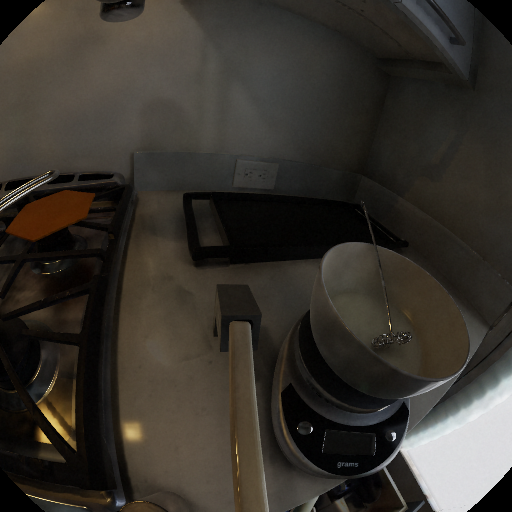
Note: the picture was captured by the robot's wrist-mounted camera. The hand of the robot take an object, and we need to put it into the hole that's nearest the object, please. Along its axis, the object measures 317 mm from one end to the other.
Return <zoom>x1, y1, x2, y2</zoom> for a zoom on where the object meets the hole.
<zoom>180, 280, 300, 400</zoom>
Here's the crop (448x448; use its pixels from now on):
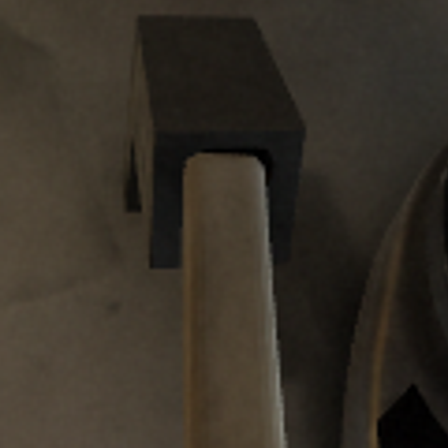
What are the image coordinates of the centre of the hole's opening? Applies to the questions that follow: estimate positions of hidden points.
(233, 169)
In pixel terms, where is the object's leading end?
(223, 160)
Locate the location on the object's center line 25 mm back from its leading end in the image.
(227, 273)
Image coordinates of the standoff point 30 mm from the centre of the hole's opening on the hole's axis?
(263, 265)
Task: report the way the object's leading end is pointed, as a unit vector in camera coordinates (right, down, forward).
[-0.07, -0.57, 0.82]
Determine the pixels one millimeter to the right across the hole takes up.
5.1
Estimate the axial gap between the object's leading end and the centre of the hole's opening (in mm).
5
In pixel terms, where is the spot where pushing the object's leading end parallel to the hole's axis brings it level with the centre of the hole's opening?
(219, 147)
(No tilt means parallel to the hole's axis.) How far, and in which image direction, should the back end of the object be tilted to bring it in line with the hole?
11° to the right
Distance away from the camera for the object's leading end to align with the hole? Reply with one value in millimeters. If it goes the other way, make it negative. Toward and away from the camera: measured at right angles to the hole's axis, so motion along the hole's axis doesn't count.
6
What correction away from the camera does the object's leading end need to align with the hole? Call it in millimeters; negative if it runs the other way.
6
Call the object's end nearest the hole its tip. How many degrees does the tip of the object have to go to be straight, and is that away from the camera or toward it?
16°, away from the camera
